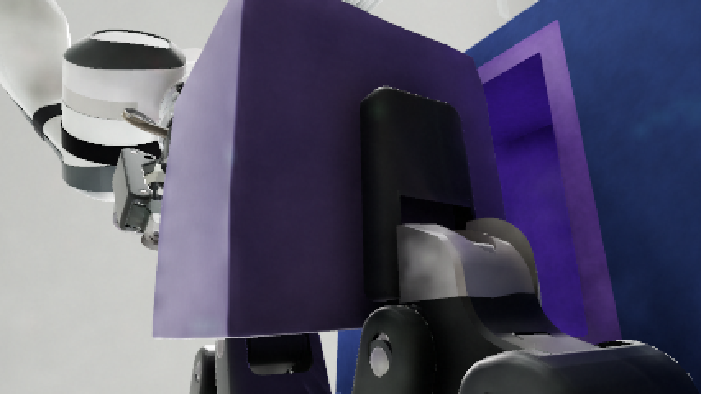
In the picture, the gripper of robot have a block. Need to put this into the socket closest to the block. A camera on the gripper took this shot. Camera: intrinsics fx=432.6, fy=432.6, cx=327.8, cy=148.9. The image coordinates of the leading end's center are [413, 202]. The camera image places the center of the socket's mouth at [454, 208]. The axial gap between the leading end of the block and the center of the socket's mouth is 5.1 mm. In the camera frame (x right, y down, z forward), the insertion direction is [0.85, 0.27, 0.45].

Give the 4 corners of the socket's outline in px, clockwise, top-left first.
[383, 141], [539, 49], [598, 336], [384, 339]

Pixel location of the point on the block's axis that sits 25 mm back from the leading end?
[337, 193]

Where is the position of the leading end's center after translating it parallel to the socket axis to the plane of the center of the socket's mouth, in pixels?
[427, 206]

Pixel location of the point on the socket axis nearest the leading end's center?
[440, 204]

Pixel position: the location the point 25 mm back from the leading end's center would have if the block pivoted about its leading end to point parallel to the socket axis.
[338, 181]

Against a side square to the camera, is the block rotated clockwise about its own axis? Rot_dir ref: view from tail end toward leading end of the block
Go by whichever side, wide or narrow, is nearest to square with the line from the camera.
No

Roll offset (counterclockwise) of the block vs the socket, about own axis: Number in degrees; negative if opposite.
0

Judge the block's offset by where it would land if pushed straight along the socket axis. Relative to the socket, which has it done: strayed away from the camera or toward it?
away

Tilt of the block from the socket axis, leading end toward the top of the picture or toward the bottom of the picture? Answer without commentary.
Up

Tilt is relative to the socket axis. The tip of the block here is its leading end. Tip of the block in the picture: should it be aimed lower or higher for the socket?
lower

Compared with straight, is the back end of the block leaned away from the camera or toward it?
Toward the camera

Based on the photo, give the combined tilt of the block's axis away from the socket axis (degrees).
7
